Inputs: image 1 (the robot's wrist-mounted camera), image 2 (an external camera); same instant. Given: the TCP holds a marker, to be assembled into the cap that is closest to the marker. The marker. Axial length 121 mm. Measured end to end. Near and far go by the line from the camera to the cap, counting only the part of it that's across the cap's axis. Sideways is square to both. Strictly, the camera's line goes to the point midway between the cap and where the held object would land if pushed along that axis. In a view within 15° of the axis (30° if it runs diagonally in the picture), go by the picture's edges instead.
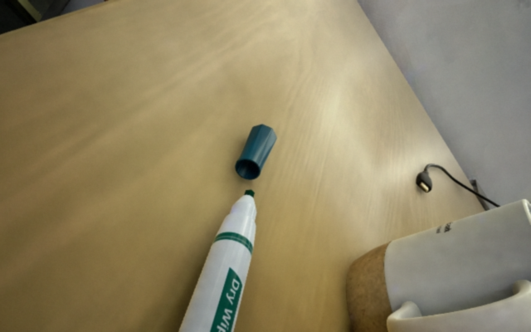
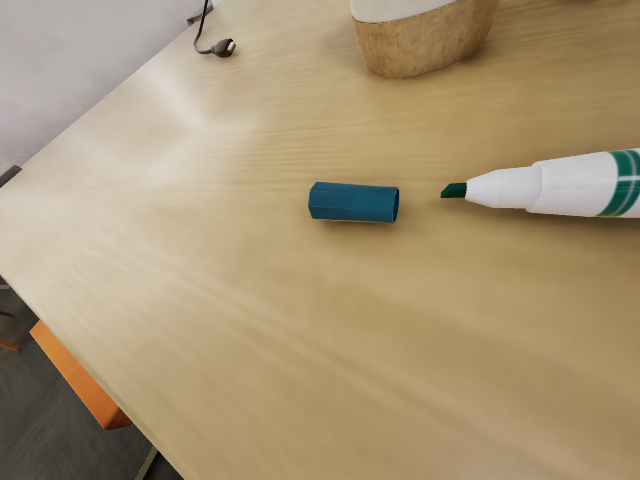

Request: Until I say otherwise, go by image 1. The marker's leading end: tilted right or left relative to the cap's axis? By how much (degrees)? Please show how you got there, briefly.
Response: Leading end at (249, 190)
50 mm back along its center line: (224, 269)
If it were straight, that would be at (216, 267)
The difference has a component of 8.2 px right
At about 2.44 px/mm, that's 8.2 / 2.44 = 3.4 mm
Its rear end leans asin(3.4 / 50) = 4° that way, so its leading end points left
Answer: Left, 4°
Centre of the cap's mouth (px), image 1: (247, 169)
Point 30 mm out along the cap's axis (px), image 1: (230, 206)
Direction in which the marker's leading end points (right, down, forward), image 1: [0.17, -0.60, 0.78]
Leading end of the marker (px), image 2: (440, 192)
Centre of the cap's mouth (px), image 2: (396, 205)
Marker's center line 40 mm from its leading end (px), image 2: (603, 187)
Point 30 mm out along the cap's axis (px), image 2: (490, 210)
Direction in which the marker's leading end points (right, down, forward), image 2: [-0.89, -0.06, 0.45]
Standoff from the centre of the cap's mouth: 14.7 mm
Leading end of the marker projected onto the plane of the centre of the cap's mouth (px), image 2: (397, 191)
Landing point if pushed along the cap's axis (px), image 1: (256, 173)
